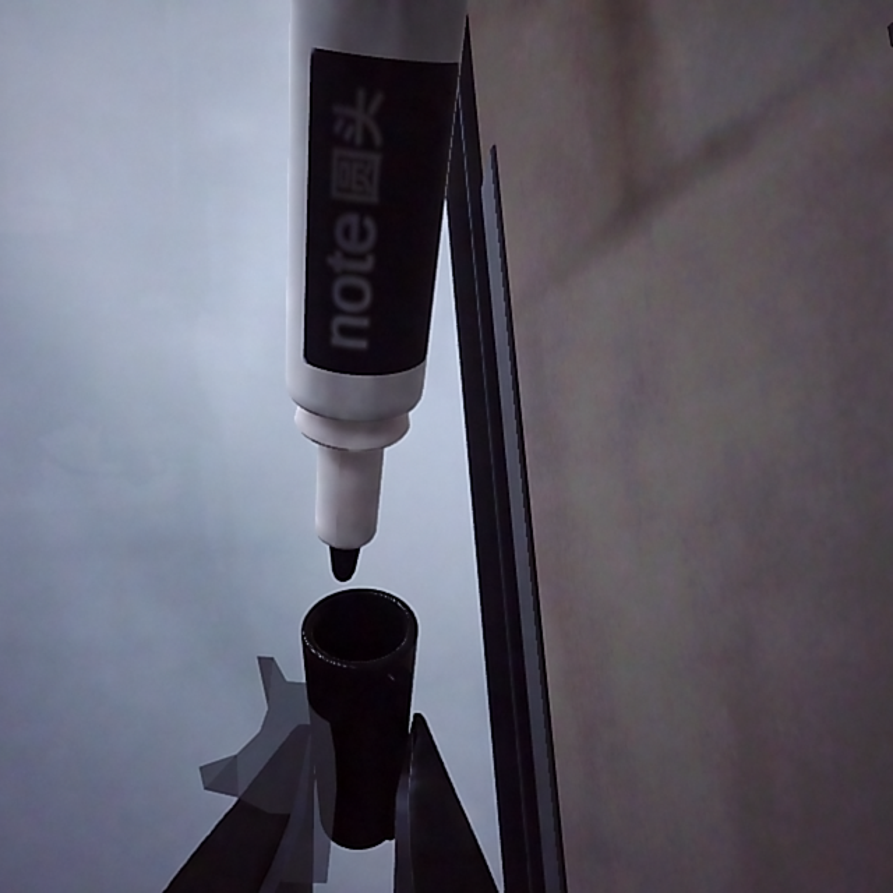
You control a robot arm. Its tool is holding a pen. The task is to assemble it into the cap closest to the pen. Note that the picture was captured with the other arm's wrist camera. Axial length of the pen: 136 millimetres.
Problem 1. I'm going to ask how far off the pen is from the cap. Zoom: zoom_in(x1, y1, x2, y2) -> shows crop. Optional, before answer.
zoom_in(180, 340, 530, 690)
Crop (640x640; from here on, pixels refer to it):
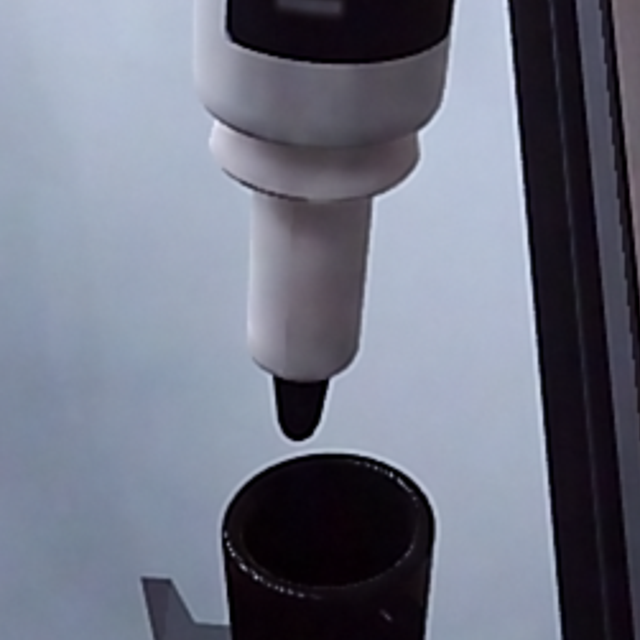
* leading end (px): [297, 437]
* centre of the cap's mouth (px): [329, 519]
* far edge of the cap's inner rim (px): [328, 461]
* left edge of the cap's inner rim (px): [240, 522]
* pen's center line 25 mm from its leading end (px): [318, 115]
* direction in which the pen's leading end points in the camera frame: [-0.11, 0.86, 0.50]
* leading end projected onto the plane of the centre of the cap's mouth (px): [297, 471]

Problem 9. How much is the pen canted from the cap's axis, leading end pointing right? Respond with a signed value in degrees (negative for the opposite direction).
-3

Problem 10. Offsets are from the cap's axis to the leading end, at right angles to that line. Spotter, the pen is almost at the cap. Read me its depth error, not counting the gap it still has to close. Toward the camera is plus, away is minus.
-4.9 mm
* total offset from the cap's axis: 5.4 mm
